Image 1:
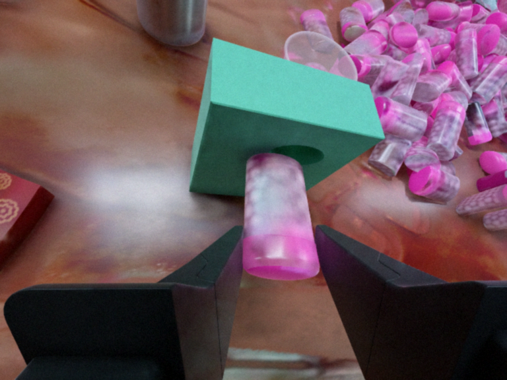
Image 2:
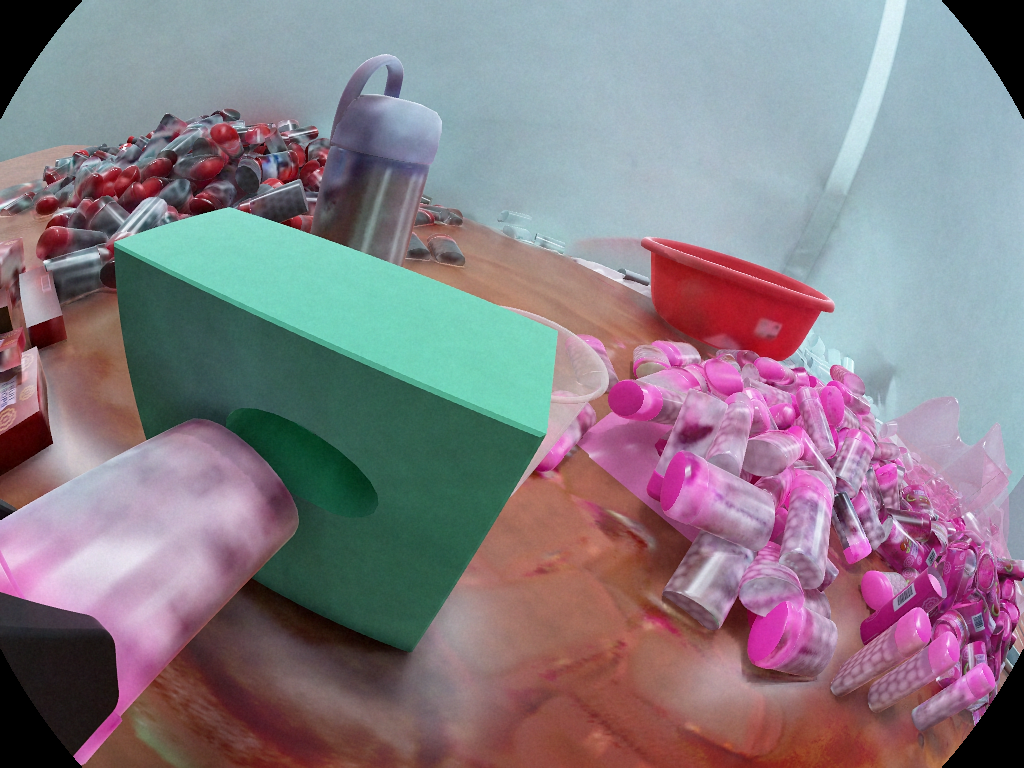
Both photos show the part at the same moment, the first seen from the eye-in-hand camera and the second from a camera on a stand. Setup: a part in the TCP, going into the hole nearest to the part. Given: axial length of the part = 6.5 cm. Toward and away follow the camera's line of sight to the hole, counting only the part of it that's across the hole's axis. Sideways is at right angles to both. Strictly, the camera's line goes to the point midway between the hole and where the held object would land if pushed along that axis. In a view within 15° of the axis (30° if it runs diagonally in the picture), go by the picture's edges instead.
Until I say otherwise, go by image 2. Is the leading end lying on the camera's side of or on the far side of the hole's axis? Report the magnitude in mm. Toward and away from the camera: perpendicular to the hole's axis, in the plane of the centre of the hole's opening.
Far side, 11.0 mm

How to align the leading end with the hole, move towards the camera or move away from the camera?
Towards

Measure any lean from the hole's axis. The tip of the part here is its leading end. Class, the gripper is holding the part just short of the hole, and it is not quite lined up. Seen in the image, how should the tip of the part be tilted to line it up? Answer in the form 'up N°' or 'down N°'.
up 11.1°

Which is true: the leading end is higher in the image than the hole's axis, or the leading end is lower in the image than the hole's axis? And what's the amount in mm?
Higher, 7.7 mm

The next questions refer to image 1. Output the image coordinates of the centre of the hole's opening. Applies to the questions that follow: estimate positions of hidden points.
(297,155)

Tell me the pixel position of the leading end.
(275,164)

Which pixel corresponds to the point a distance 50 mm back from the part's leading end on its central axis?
(280,243)

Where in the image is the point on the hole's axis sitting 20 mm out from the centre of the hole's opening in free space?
(301,185)

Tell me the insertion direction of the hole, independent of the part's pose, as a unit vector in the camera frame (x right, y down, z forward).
[-0.04, -0.93, 0.37]

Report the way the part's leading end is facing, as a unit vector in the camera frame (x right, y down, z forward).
[0.01, -0.82, 0.57]

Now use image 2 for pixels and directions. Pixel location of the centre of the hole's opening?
(295,462)

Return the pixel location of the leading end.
(236,471)

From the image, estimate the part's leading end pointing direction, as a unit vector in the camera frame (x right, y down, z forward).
[0.17, -0.28, 0.94]

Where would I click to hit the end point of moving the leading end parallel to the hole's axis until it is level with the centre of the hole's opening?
(249,456)

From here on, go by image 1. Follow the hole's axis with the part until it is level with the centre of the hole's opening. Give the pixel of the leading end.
(275,157)
